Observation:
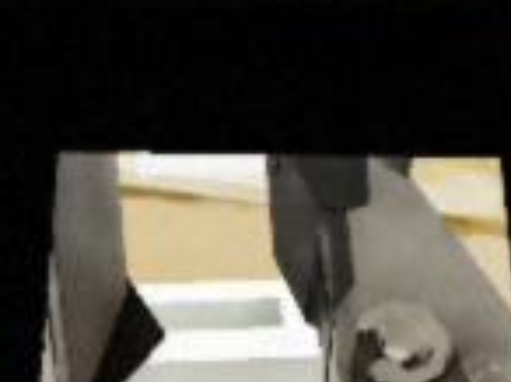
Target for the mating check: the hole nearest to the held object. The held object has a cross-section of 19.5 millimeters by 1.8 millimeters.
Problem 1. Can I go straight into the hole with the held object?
Yes. It's lined up and straight, so slide it straight in.
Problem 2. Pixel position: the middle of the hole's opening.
(207, 315)
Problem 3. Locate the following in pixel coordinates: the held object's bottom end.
(204, 171)
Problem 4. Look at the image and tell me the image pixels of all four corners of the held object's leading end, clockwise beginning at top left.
(136, 167), (273, 165), (273, 174), (135, 176)
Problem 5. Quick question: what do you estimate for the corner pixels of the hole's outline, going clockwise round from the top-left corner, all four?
(132, 303), (281, 297), (284, 327), (131, 333)
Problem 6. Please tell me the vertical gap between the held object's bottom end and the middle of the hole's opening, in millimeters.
30.3
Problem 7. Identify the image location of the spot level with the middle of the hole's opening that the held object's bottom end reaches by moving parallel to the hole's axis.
(209, 315)
